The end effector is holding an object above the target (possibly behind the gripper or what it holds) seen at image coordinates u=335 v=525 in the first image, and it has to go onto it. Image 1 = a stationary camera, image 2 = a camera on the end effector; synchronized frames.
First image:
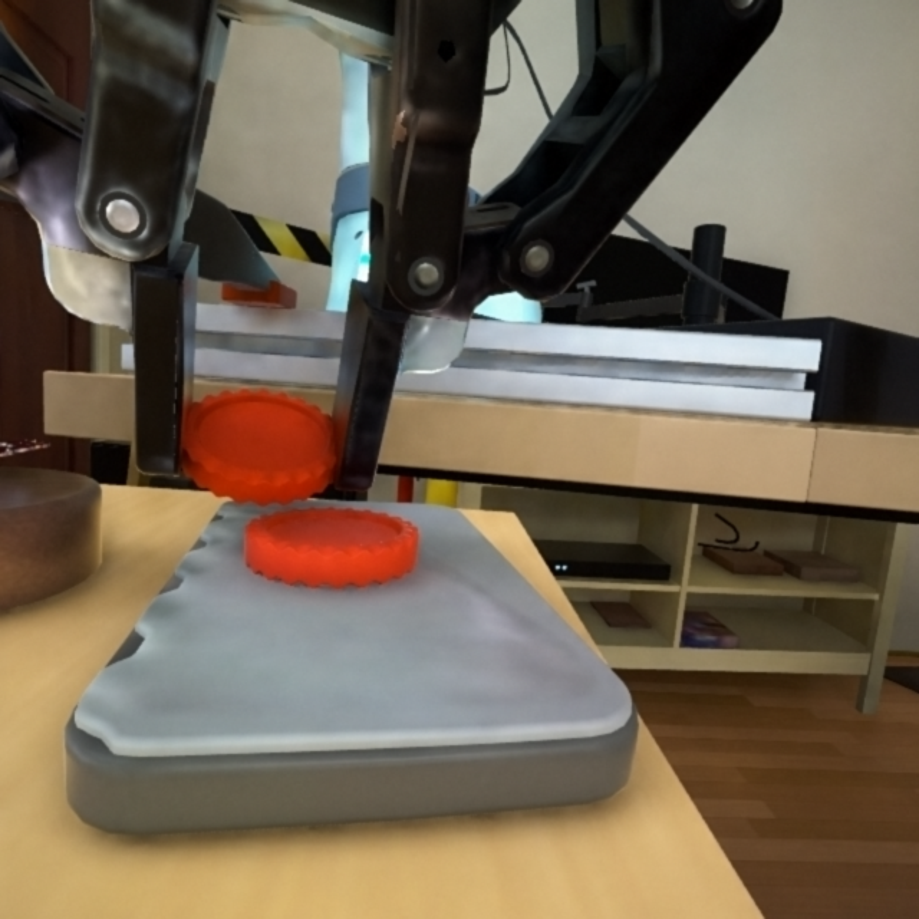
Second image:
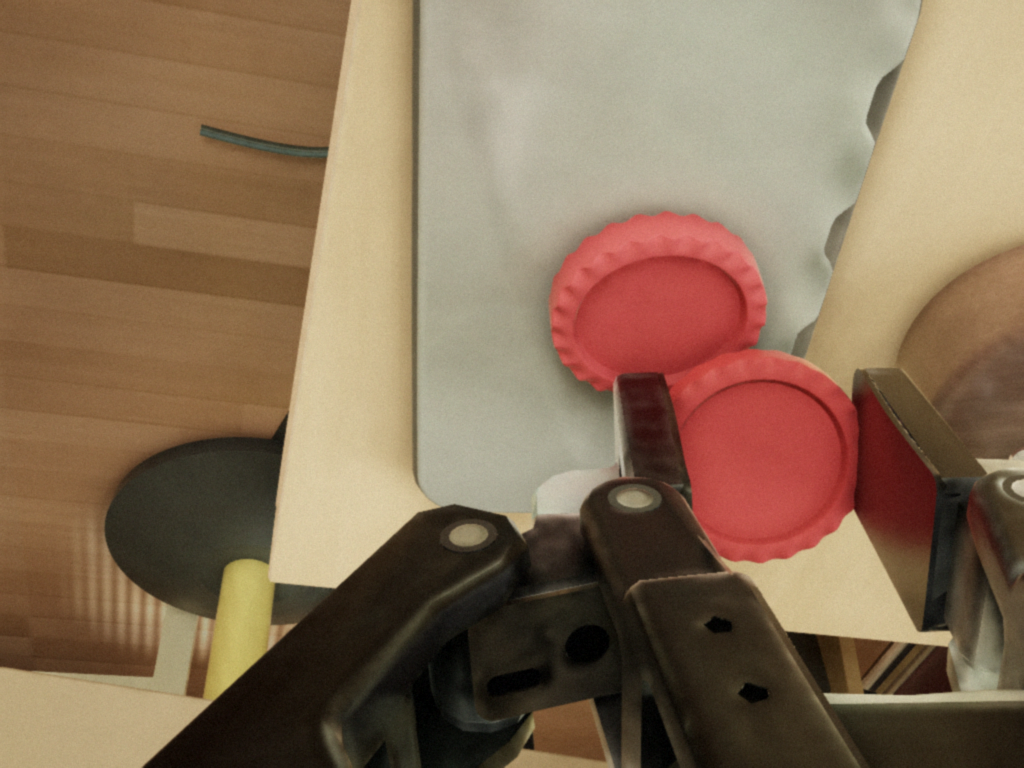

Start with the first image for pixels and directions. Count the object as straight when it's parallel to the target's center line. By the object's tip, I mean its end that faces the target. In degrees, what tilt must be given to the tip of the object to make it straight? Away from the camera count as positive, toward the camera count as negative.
-29°

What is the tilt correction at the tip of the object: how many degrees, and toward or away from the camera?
29° toward the camera

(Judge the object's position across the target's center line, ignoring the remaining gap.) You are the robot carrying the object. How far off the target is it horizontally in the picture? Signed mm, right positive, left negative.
-14.6 mm

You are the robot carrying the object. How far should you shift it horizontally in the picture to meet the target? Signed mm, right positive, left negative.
+14.6 mm

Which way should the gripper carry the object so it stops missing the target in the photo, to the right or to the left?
It should carry it to the right.

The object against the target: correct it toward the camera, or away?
toward the camera

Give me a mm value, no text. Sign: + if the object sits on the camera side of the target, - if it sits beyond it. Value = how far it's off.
-16.2

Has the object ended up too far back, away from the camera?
Yes

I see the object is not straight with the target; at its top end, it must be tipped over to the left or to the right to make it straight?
It must be tipped to the left.

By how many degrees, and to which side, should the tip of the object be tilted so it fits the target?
5° to the right

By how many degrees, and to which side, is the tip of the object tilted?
5° to the left
